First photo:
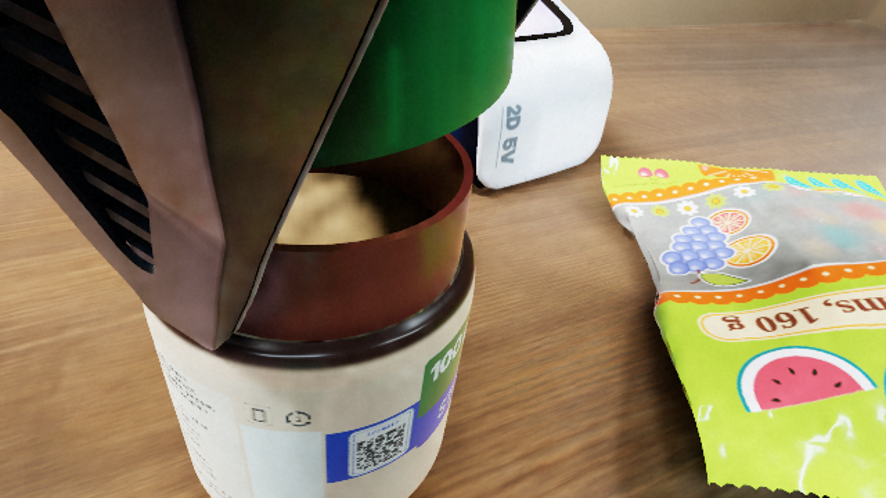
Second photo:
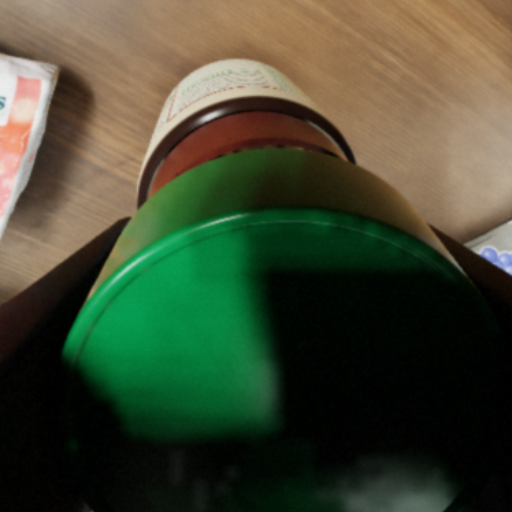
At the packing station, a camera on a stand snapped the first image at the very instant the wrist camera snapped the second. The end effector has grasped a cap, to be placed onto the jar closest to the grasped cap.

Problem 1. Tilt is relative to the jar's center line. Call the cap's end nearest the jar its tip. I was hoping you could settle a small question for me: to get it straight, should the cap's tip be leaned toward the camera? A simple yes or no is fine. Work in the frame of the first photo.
Yes
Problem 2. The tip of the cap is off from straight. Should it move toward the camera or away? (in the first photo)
toward
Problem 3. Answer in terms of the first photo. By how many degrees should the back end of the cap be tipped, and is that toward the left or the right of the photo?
7°, toward the right.
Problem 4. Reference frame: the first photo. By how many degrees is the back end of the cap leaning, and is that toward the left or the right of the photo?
7°, toward the left.
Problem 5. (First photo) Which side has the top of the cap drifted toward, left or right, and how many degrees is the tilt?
Left, 7°
